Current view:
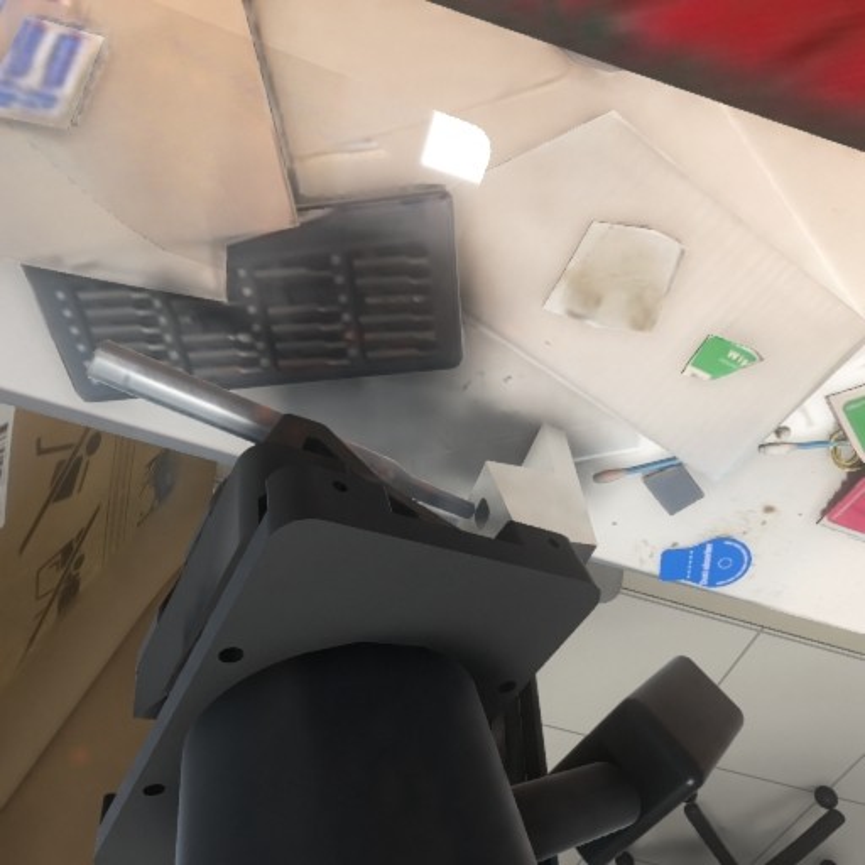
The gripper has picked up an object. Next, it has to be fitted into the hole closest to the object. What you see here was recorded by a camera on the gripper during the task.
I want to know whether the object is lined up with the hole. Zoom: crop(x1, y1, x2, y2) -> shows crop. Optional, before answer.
crop(360, 420, 530, 590)
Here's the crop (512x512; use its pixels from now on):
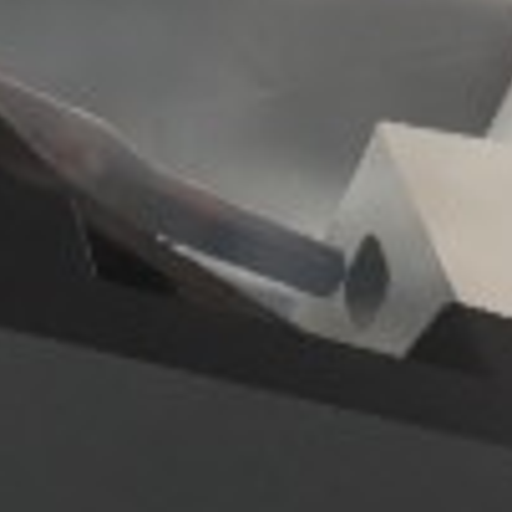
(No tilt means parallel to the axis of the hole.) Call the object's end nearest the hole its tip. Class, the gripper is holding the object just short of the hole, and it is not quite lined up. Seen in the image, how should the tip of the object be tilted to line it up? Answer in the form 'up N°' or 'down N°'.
up 13°
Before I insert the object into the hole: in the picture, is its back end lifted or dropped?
Lifted
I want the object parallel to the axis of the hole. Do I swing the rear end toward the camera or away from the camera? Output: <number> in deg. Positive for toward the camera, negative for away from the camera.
1
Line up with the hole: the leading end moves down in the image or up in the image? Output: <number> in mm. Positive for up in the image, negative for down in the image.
-0.2
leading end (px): (338, 277)
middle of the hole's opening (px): (366, 283)
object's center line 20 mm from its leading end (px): (188, 215)
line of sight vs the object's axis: 66 degrees
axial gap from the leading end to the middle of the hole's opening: 2.9 mm
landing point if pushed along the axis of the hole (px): (360, 280)
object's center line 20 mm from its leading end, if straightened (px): (179, 254)
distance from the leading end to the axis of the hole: 1.6 mm
